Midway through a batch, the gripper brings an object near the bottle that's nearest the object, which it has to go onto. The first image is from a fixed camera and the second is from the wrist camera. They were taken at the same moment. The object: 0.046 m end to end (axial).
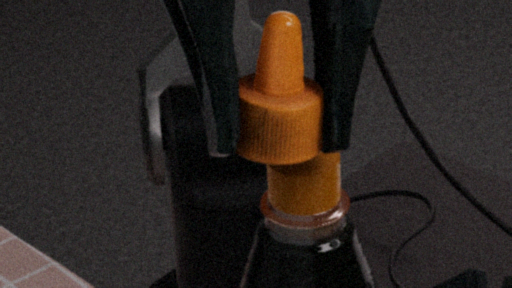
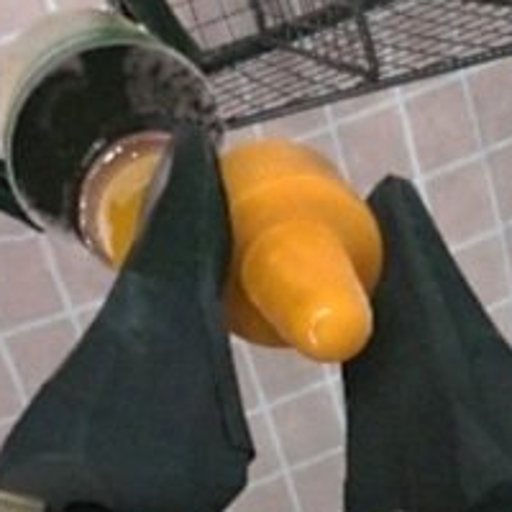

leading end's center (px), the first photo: x=275, y=143
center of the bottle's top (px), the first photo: x=303, y=157
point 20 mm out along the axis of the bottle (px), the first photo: x=301, y=106
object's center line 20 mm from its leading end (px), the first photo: x=278, y=88
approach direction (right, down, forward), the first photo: [0.04, 0.86, 0.51]
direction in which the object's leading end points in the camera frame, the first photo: [-0.06, 0.89, 0.46]
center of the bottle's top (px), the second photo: x=179, y=240
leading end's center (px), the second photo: x=267, y=226
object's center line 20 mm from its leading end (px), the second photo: x=293, y=267
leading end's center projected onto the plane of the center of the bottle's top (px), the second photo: x=247, y=206
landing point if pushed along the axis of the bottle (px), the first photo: x=276, y=174
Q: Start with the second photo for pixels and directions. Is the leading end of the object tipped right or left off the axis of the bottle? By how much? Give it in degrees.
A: 6° right
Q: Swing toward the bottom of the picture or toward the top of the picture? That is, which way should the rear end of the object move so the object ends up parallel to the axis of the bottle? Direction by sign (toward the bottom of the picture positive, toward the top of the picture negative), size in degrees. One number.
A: -1
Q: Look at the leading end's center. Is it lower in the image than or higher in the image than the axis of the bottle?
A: higher
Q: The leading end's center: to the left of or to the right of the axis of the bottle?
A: right
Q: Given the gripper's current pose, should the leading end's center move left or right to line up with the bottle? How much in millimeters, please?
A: 13.0 mm left
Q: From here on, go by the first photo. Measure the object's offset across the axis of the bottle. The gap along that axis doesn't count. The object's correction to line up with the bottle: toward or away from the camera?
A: Away
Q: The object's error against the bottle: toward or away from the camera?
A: Toward
